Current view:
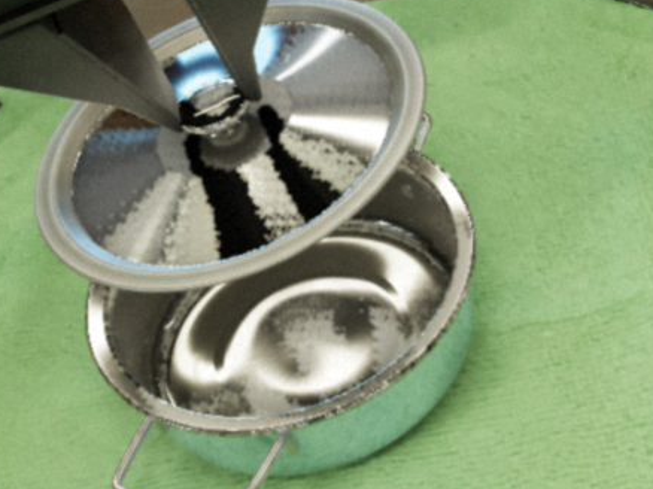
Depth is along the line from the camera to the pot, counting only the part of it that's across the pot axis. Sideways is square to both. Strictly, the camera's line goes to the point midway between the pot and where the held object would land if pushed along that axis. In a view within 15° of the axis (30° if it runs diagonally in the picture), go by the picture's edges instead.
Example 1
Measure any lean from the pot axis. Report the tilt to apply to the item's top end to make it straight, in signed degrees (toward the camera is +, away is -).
+2°
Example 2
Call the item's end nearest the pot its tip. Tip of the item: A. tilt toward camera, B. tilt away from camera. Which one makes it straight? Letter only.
B
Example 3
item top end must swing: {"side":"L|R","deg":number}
{"side":"R","deg":5}
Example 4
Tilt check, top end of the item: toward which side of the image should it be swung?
Right
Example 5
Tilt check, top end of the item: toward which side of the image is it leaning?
Left
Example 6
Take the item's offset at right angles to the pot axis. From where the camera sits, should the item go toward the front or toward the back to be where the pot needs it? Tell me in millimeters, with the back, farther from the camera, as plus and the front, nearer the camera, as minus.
-16 mm
